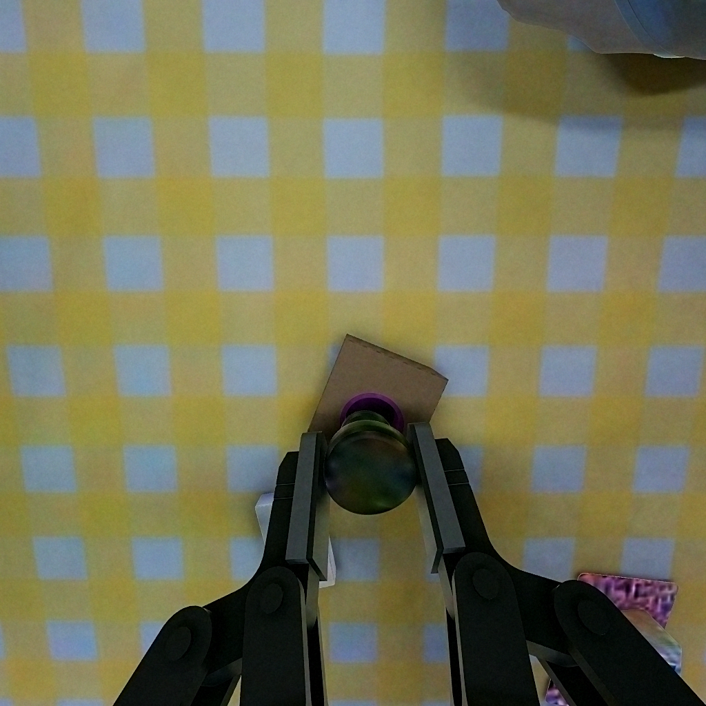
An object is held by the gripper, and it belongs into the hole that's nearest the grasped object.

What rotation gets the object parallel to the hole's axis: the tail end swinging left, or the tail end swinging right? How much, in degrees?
1.4° right

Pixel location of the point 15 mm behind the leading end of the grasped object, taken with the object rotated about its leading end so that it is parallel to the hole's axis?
[368, 450]

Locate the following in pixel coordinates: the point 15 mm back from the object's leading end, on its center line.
[367, 452]

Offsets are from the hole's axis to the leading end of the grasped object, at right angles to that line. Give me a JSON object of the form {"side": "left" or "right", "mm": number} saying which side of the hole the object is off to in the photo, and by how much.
{"side": "left", "mm": 3}

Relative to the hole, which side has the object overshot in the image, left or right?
Left

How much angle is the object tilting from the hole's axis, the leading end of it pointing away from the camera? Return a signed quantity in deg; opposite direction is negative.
-2.2

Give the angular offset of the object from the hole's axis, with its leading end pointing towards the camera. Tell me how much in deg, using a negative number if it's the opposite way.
+2.2

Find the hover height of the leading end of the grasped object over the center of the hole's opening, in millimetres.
8

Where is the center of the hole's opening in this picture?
[371, 423]

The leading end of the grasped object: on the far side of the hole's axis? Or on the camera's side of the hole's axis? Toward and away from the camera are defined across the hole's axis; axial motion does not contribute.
Far side

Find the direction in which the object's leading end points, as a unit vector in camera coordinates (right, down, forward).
[0.02, -0.17, 0.99]

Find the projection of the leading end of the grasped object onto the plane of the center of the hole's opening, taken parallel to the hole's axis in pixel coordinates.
[365, 426]

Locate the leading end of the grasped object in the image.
[366, 434]
